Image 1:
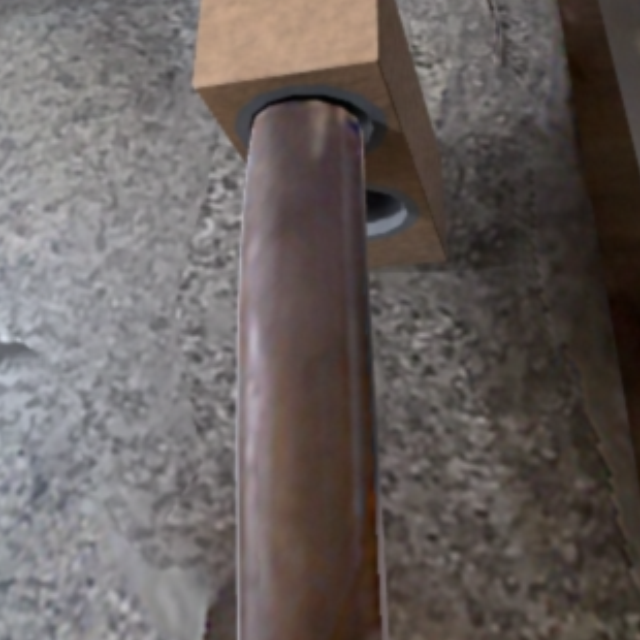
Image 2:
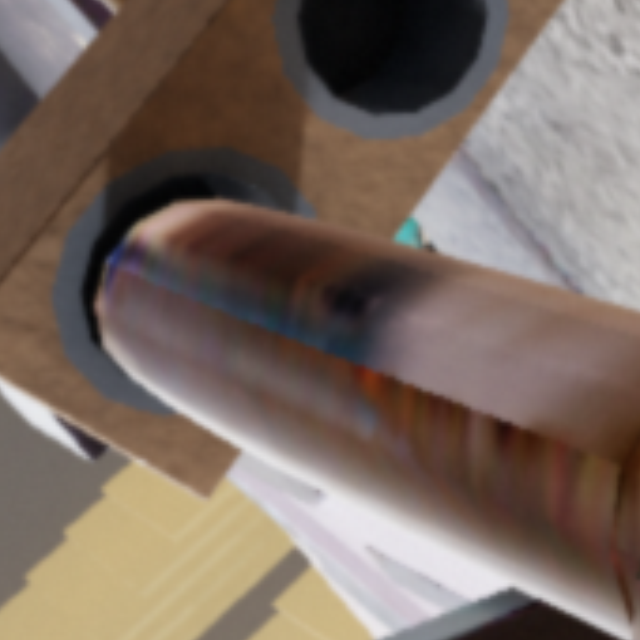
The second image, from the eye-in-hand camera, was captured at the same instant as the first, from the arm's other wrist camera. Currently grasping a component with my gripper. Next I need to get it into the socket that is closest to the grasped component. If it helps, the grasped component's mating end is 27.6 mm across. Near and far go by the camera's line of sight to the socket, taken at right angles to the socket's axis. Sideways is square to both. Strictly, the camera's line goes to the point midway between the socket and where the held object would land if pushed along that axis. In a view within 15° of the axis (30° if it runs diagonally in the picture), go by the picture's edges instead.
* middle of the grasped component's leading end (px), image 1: (306, 128)
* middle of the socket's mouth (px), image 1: (310, 129)
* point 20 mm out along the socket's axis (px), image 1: (309, 204)
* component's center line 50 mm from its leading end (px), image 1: (304, 334)
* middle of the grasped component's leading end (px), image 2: (193, 292)
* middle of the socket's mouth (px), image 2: (195, 280)
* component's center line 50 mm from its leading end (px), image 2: (352, 360)
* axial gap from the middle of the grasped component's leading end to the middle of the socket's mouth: 0.8 mm
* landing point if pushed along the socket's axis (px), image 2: (191, 291)
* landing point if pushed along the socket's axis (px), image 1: (306, 126)
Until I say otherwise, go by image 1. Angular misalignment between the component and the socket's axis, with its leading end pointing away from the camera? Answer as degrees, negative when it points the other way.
0
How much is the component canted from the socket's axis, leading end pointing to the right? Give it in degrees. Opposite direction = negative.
-1
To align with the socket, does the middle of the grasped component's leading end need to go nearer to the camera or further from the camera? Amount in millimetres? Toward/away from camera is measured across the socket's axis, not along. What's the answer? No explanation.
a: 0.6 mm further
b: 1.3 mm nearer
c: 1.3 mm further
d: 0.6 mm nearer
c
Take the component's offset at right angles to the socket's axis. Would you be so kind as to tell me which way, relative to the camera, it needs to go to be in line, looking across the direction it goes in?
Away from the camera
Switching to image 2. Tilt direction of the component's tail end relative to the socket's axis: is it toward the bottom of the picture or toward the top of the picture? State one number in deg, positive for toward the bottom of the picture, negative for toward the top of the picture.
0
